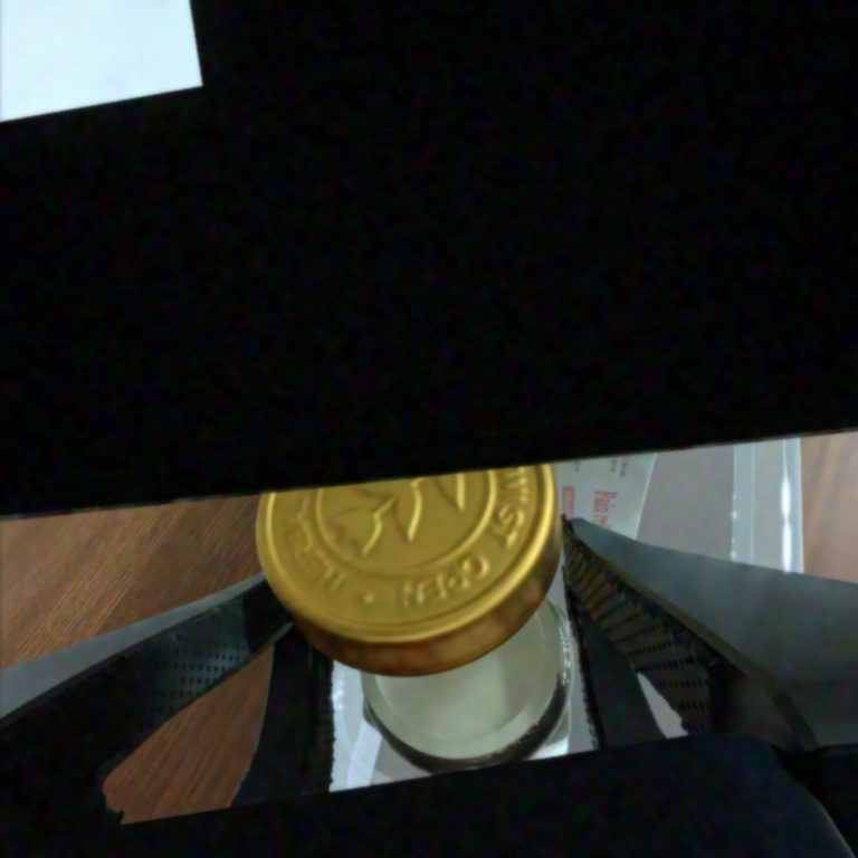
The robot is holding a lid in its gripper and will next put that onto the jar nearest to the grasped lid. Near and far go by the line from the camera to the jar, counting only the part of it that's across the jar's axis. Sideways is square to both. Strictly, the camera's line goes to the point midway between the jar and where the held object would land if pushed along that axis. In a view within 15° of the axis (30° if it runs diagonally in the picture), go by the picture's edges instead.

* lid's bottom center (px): [415, 532]
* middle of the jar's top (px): [456, 644]
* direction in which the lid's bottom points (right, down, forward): [0.16, 0.63, 0.76]
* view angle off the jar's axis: 15.9°
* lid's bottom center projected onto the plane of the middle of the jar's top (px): [448, 601]
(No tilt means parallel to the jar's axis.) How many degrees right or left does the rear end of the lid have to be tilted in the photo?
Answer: 3.2° left.
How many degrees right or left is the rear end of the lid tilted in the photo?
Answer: 3.2° right.
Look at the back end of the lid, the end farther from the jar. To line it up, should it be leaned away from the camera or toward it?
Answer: Toward it
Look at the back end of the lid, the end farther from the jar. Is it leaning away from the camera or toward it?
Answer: Away
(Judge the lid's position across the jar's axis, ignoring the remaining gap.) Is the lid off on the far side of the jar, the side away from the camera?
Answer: Yes
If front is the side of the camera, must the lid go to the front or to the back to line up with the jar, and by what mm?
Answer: To the front, 7.5 mm.
